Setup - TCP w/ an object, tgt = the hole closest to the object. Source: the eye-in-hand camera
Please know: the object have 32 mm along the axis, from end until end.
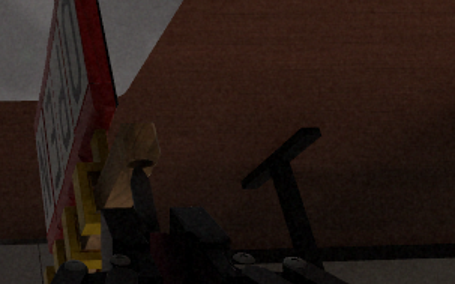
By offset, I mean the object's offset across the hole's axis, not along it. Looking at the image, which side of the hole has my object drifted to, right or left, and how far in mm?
Left, 0.9 mm
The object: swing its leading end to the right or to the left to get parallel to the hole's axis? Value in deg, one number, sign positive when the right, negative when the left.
-1
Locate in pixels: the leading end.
[137, 167]
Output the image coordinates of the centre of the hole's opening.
[139, 164]
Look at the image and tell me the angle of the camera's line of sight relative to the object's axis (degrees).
67°
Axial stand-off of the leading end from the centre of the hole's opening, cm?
0.09 cm
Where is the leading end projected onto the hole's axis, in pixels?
[140, 167]
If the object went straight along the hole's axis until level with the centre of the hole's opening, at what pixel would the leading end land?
[136, 164]
